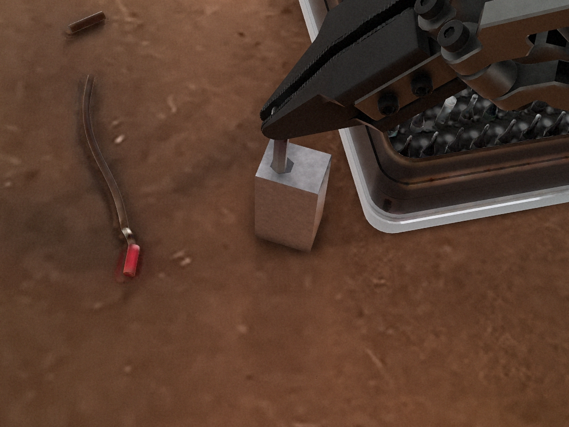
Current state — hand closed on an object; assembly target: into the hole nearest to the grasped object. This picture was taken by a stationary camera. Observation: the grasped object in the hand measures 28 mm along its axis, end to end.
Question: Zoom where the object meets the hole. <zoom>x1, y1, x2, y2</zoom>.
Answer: <zoom>220, 100, 320, 200</zoom>
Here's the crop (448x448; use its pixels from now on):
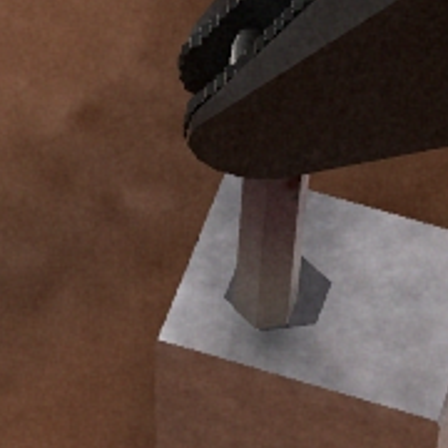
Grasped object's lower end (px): (265, 303)
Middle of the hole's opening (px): (277, 290)
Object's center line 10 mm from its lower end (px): (272, 220)
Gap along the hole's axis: 1.7 mm
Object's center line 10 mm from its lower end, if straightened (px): (269, 224)
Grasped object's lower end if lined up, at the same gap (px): (278, 277)
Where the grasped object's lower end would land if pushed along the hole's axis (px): (264, 316)
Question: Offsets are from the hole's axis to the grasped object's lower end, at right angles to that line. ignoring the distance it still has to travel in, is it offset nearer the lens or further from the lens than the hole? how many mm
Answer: nearer the lens, 2.3 mm
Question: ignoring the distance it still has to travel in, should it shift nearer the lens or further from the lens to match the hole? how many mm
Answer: further from the lens, 2.3 mm
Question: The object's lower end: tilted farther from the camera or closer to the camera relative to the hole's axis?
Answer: Closer
